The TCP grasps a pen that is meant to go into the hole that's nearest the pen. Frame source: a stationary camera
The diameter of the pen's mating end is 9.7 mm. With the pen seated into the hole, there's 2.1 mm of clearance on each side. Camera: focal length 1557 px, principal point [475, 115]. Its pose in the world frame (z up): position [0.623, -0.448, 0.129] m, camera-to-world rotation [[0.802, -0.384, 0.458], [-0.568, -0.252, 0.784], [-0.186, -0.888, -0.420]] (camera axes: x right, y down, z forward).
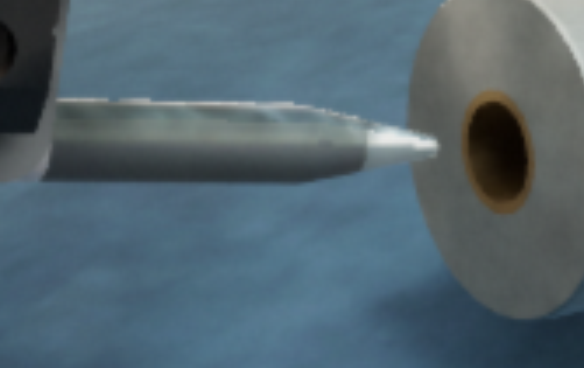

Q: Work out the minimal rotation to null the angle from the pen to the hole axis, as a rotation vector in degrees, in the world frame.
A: [-1, -9, -2]
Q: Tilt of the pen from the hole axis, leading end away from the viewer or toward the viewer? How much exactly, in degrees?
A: Away, 5°
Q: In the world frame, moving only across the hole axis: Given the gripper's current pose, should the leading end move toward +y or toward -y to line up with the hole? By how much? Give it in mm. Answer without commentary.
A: -y, 1 mm
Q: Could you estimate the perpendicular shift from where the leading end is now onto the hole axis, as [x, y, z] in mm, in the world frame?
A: [-0.5, -1.0, -1.8]
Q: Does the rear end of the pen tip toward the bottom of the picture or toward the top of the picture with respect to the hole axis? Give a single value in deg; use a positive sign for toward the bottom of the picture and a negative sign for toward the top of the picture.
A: -8
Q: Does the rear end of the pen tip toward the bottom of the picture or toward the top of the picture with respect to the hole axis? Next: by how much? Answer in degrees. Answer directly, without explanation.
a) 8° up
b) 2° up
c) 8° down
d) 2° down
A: a
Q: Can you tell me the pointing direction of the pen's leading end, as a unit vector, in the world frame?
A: [0.90, 0.03, -0.43]
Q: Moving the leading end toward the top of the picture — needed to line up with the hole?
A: No
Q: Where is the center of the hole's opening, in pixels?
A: [496, 152]
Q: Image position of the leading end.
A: [431, 146]
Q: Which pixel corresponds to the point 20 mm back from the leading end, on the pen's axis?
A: [301, 144]
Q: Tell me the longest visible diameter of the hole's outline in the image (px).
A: 104 px
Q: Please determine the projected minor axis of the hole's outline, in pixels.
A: 59 px
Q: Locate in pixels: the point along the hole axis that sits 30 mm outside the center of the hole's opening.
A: [299, 184]
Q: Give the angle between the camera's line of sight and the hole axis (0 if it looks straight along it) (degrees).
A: 56°
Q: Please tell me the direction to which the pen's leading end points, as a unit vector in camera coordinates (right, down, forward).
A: [0.78, 0.03, 0.62]
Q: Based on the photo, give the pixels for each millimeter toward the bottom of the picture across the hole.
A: 7.4
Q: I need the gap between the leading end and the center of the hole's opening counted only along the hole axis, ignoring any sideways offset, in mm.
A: 10 mm
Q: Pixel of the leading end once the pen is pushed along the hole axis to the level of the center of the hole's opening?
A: [493, 137]
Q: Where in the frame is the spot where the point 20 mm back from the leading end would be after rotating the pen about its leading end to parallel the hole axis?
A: [296, 168]
